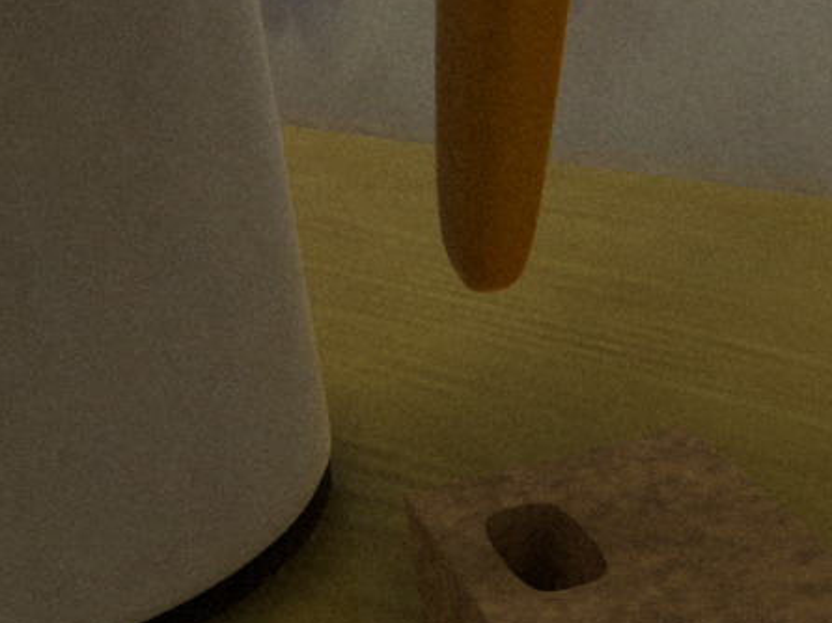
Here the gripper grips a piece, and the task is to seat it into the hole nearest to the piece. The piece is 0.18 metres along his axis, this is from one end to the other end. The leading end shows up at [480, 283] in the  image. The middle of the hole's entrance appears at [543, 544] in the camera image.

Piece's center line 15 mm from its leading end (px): [488, 159]
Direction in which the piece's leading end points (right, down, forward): [-0.05, 0.88, 0.47]
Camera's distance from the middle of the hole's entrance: 18.4 cm
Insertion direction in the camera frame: [0.12, 0.90, 0.42]
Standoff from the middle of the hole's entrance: 35 mm
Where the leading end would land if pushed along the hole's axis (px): [509, 542]
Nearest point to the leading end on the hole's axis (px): [516, 283]
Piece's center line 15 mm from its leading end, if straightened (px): [466, 158]

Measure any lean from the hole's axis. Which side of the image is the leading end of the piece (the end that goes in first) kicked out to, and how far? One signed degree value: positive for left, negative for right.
10°

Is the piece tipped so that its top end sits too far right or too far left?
right

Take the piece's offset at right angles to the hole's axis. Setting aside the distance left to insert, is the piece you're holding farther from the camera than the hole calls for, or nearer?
Farther

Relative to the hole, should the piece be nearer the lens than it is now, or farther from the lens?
Nearer

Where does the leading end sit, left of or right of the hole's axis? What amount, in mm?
4 mm left

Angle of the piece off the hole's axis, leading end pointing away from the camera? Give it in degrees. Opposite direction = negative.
3

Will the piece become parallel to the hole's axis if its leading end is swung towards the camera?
Yes
